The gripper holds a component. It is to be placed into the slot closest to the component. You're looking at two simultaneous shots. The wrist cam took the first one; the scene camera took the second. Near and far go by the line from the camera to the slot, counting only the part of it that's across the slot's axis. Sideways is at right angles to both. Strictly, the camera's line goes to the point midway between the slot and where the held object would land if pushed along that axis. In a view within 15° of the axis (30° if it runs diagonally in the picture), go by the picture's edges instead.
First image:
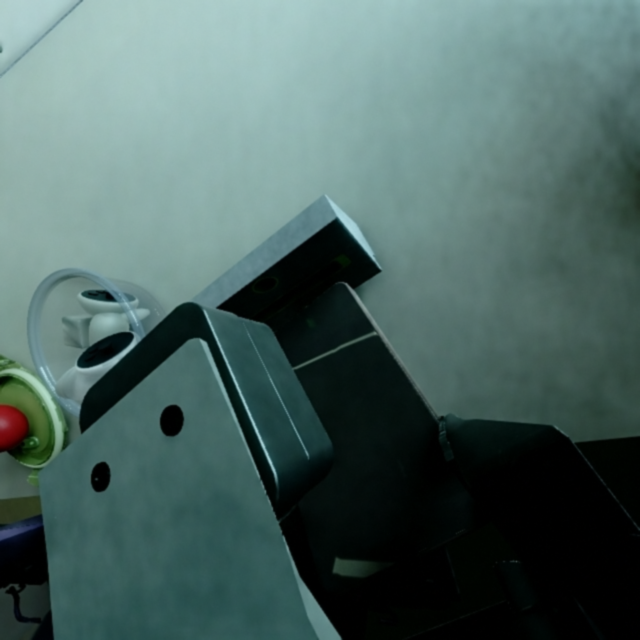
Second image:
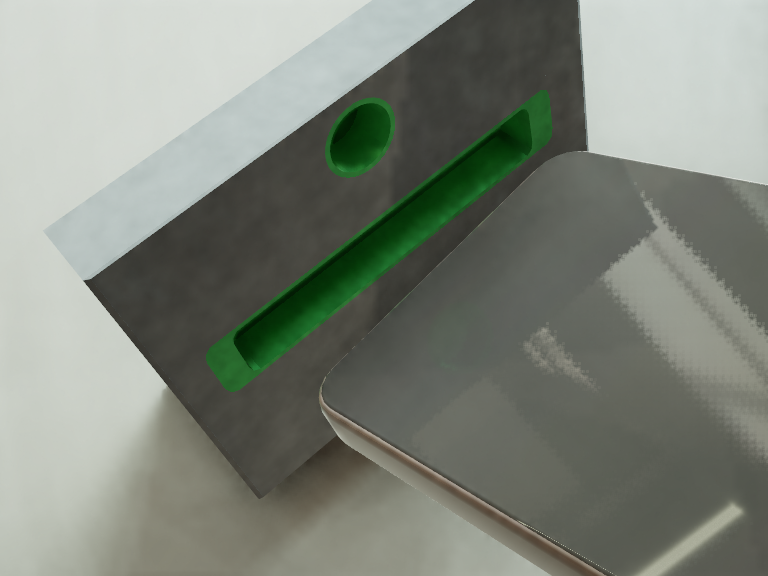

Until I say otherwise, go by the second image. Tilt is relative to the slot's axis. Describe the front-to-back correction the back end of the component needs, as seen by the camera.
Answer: Leaning away from the camera
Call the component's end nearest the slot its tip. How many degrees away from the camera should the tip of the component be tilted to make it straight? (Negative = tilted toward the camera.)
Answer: -13°
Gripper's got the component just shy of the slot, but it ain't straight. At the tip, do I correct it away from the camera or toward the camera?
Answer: Toward
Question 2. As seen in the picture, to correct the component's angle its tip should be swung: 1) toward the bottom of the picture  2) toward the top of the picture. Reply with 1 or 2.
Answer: 2
